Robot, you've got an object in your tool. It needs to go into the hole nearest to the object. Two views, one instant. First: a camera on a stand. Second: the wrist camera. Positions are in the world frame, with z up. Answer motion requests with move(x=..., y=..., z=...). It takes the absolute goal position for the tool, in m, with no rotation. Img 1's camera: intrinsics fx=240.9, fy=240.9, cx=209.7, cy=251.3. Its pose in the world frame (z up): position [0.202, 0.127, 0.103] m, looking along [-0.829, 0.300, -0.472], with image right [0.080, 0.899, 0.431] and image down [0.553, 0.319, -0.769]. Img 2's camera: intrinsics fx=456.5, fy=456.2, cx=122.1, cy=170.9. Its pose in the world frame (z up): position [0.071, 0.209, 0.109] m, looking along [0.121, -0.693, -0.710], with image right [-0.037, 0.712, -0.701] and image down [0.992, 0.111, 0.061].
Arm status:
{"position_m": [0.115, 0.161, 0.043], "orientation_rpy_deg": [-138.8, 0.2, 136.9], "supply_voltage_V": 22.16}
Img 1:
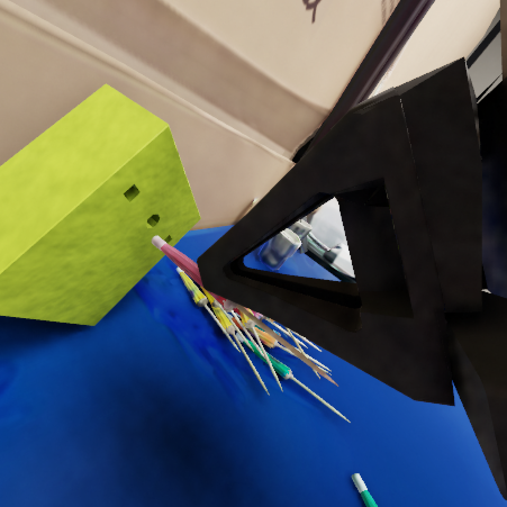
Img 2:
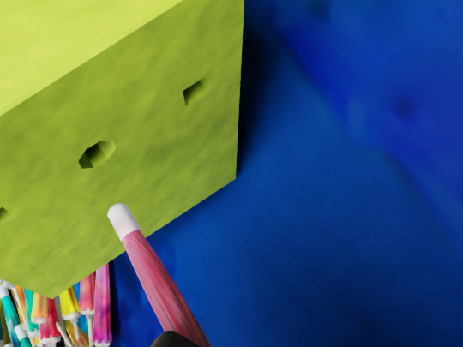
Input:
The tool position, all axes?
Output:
[0.115, 0.161, 0.043]
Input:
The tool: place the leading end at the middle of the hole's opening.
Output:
move(x=0.103, y=0.158, z=0.046)
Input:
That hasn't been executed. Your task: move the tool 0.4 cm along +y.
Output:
move(x=0.115, y=0.165, z=0.043)
